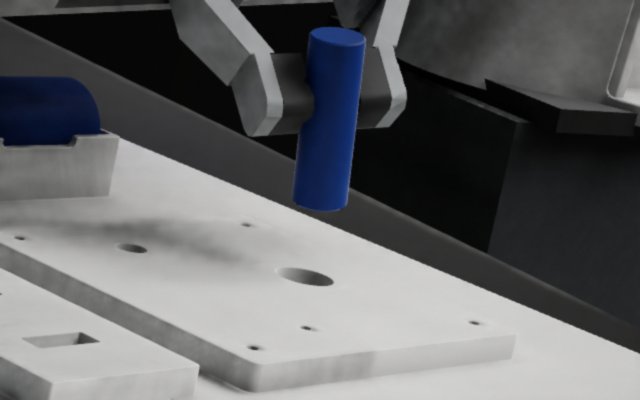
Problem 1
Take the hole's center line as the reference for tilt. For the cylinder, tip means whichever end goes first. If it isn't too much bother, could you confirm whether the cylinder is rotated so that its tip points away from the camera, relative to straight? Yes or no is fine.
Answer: Yes
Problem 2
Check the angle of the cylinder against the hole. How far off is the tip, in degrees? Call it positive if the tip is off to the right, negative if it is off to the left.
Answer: +5°
